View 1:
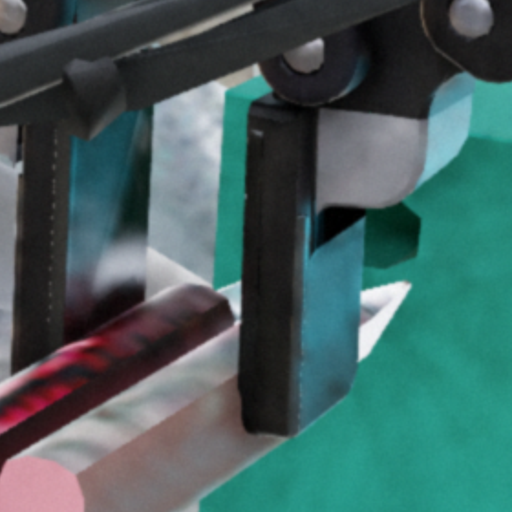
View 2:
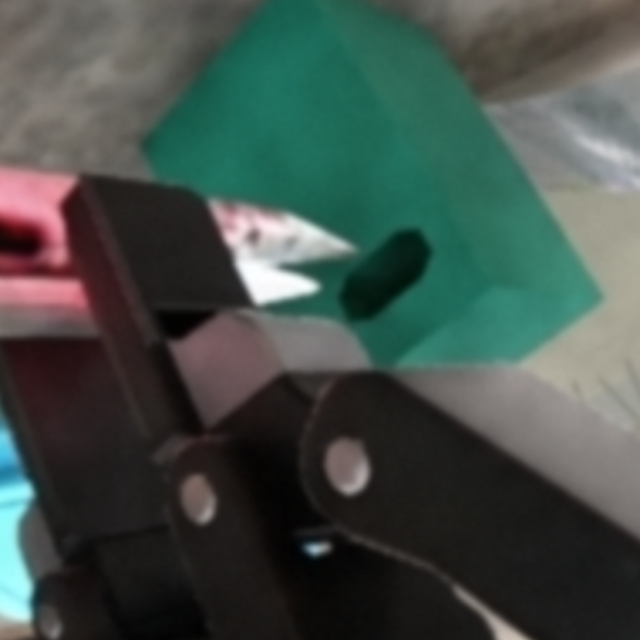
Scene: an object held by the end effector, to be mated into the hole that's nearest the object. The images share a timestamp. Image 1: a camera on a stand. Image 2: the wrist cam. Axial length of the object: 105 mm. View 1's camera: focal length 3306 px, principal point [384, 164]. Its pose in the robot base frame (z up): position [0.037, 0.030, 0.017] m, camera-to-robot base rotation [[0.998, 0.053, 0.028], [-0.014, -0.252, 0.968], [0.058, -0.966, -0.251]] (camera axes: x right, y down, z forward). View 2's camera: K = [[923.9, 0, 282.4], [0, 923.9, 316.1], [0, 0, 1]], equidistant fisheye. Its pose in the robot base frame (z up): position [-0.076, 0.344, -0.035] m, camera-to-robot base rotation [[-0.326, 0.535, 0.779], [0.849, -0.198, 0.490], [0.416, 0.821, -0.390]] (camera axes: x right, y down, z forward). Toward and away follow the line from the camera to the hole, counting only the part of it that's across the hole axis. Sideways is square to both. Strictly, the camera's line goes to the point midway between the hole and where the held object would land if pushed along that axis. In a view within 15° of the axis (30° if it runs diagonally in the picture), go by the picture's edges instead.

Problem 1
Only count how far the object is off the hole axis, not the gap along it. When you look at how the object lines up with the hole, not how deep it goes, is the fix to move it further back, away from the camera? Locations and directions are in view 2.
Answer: No
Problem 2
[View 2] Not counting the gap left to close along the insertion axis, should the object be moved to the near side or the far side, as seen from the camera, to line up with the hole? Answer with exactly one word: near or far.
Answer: near
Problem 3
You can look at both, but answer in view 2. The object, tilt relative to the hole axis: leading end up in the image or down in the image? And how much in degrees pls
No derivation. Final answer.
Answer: Up, 0.6°
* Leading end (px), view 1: [369, 277]
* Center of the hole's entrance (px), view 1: [340, 223]
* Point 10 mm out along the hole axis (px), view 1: [309, 241]
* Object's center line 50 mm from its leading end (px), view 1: [206, 378]
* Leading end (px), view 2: [337, 269]
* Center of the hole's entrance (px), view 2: [383, 276]
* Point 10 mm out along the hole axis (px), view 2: [350, 272]
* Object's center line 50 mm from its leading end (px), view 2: [125, 252]
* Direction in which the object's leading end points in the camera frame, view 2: [0.65, 0.01, 0.76]
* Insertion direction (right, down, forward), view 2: [0.66, 0.02, 0.75]
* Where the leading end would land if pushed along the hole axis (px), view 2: [349, 270]
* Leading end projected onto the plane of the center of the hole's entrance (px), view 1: [379, 270]
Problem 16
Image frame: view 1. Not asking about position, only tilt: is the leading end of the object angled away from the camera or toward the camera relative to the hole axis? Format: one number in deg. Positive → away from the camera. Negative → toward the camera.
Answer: 0.5
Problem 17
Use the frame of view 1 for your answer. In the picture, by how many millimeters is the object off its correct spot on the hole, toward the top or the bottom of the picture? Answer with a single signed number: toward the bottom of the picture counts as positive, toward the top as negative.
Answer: +7.8 mm
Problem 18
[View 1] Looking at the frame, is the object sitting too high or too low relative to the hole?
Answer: Too low
